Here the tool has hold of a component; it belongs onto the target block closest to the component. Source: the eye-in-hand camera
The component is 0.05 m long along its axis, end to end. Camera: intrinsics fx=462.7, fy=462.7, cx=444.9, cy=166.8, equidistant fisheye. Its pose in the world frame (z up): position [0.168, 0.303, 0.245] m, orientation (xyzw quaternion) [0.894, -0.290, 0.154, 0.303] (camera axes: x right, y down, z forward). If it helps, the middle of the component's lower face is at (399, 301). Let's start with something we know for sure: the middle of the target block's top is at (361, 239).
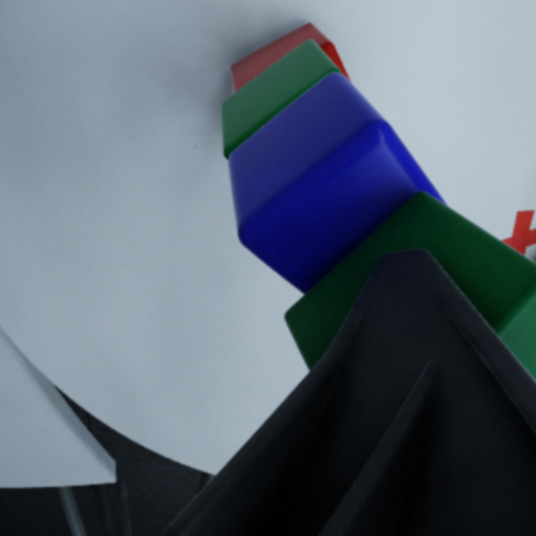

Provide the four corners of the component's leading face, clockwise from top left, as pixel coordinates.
(279, 313), (419, 185), (494, 288), (385, 392)

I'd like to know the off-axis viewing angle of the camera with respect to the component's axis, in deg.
42

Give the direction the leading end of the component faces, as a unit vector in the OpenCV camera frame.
[-0.52, -0.27, 0.81]

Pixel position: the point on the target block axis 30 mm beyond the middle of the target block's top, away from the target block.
(404, 315)

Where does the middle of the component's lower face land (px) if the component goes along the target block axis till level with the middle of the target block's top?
(388, 282)

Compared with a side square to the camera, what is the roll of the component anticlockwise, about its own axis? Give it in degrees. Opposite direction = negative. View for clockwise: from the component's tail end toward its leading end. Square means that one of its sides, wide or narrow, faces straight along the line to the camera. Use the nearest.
3

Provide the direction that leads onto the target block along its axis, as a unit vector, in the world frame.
[0.00, 0.00, -1.00]

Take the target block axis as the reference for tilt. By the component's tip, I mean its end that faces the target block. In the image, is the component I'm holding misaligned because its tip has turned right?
No

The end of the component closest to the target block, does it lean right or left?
It leans left.

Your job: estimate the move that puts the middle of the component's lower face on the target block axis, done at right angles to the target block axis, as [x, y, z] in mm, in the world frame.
[3.5, 19.8, 0.0]

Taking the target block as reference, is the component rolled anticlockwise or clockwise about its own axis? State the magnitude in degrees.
1 degree clockwise

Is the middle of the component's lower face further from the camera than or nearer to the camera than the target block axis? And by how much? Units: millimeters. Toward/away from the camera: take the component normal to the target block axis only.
20 mm further

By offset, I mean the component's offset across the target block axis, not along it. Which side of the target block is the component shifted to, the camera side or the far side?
The far side, 20 mm.

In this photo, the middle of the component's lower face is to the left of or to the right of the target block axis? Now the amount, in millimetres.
1 mm right

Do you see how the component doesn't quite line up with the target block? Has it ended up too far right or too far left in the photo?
It's ended up too far right.

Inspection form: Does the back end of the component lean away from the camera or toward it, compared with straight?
The back end leans 9° toward the camera.

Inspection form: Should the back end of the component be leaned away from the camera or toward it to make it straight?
The back end should be leaned 9° away from the camera.

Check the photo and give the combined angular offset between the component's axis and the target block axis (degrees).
11
